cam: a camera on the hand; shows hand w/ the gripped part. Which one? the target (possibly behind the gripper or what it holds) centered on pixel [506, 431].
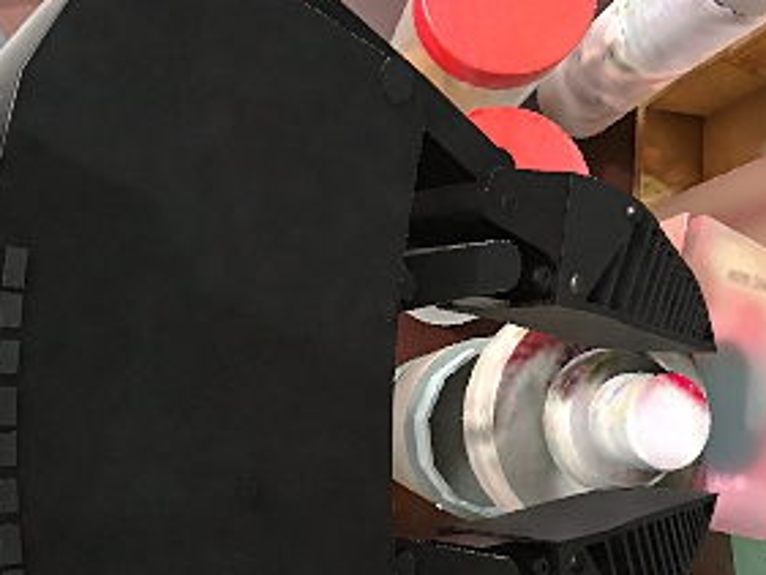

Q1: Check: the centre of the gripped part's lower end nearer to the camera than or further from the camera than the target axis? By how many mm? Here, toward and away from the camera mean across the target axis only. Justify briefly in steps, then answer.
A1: Leading end at (572, 419), target at (506, 431)
Gap along the axis ≈ 49.4 mm
Pushed straight on, it lands at (521, 417)
Its miss has a component of 14.5 px further from the camera
Scale that way ≈ 2.93 px/mm
Offset = 14.5 / 2.93 = 4.9 mm
Answer: Further, 4.9 mm
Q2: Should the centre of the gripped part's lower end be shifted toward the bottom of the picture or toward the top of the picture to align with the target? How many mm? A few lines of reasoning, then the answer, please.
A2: Leading end at (572, 419), target at (506, 431)
Gap along the axis ≈ 49.4 mm
Pushed straight on, it lands at (521, 417)
Its miss has a component of 14.9 px toward the top of the picture
Scale that way ≈ 3.23 px/mm
Offset = 14.9 / 3.23 = 4.6 mm
Answer: Down, 4.6 mm
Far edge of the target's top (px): (583, 435)
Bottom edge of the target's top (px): (503, 519)
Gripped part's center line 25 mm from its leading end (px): (610, 419)
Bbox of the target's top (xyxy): [424, 343, 583, 519]
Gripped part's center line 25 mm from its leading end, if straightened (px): (607, 420)
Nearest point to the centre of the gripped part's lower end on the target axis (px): (554, 435)
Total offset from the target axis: 6.8 mm
